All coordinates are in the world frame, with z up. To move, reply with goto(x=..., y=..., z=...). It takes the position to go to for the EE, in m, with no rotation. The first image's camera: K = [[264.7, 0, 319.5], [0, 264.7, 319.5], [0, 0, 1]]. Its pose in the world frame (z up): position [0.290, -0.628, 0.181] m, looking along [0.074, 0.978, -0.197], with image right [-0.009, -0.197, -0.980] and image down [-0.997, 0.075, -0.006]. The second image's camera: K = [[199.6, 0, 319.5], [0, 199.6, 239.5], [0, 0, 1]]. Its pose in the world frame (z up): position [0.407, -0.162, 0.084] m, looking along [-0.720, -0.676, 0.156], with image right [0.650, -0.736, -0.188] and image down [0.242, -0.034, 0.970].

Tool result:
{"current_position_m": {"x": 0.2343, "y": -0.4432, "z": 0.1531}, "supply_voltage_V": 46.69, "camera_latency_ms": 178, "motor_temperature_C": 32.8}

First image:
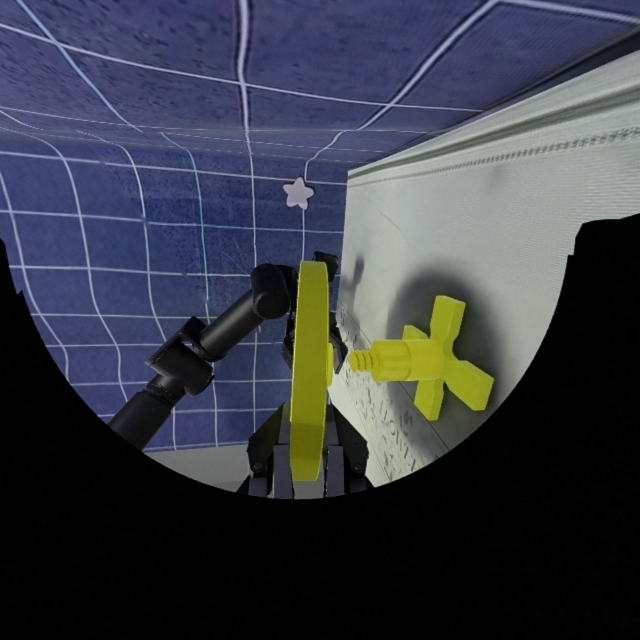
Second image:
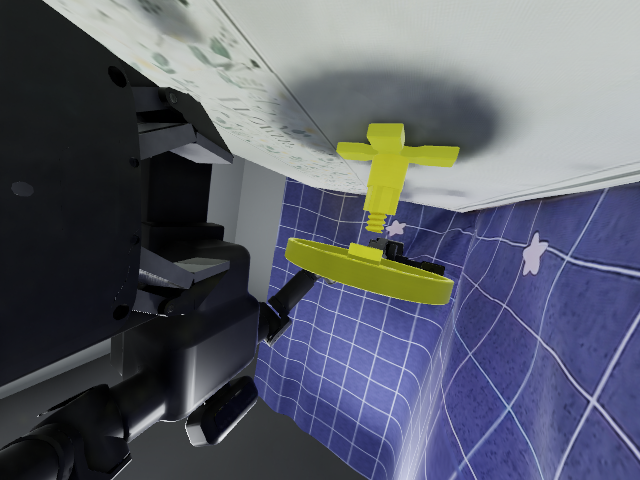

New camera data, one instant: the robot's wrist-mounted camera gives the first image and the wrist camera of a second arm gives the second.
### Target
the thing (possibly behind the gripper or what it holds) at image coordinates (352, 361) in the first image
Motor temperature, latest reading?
32.8 C

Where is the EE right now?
{"x": 0.2343, "y": -0.4432, "z": 0.1531}

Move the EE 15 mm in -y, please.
goto(x=0.2343, y=-0.4582, z=0.1531)
